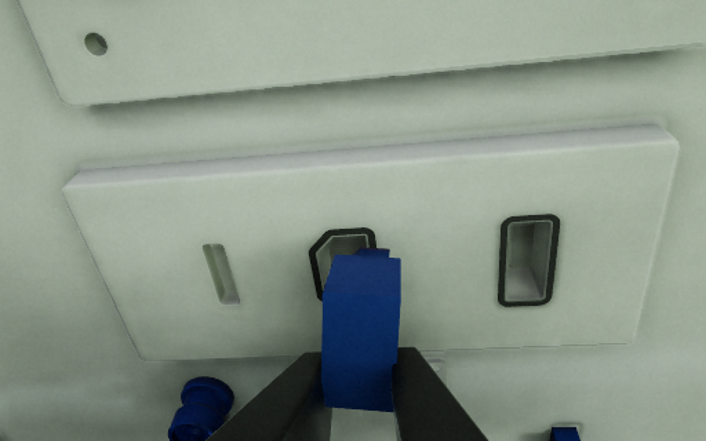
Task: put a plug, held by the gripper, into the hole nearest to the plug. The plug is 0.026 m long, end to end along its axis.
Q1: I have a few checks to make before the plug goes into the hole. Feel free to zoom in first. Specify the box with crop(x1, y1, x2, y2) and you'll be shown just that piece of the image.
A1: crop(250, 150, 520, 420)
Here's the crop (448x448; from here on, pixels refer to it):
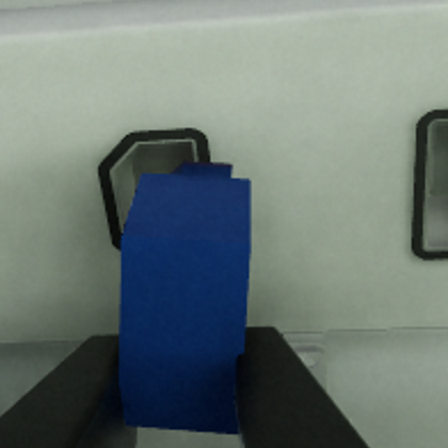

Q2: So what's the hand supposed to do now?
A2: Swing the plug's rear end 2° right and 15° to the far side, pivoting on its leading end. Move the plug 4.6 mm left. Then guide it straight in.
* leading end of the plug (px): (197, 223)
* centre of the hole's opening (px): (161, 206)
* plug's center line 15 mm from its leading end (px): (189, 282)
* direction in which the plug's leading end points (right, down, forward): [0.08, -0.30, 0.95]
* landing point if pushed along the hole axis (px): (197, 210)
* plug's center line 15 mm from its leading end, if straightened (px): (192, 311)
